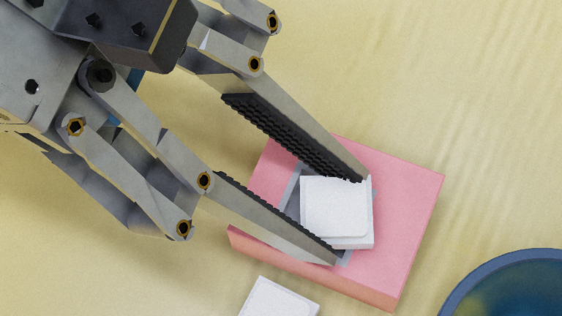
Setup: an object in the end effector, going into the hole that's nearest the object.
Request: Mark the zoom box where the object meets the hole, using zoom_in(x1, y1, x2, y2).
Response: zoom_in(230, 96, 450, 316)
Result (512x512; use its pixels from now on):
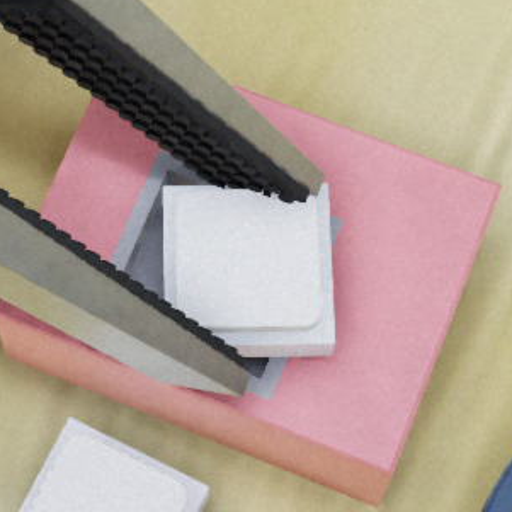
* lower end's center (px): (246, 277)
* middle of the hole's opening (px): (213, 272)
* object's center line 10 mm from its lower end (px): (247, 262)
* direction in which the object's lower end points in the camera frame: [0.04, 0.34, 0.94]
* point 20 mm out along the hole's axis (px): (214, 239)
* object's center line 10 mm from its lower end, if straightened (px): (247, 261)
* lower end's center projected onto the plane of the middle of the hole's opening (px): (246, 280)
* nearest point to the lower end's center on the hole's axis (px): (213, 269)
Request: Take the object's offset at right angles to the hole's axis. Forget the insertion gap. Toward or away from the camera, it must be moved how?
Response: Away from the camera
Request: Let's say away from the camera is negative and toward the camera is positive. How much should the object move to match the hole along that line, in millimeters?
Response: -1.3 mm
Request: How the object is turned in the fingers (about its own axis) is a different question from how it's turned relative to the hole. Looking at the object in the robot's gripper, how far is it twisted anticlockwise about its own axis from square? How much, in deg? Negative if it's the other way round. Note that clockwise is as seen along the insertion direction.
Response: 21
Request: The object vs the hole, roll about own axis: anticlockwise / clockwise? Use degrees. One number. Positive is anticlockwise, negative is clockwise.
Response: 23
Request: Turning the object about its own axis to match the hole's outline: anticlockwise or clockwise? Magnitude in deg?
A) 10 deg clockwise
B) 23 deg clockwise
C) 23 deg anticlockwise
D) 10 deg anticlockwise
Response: B
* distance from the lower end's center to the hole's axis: 6.5 mm
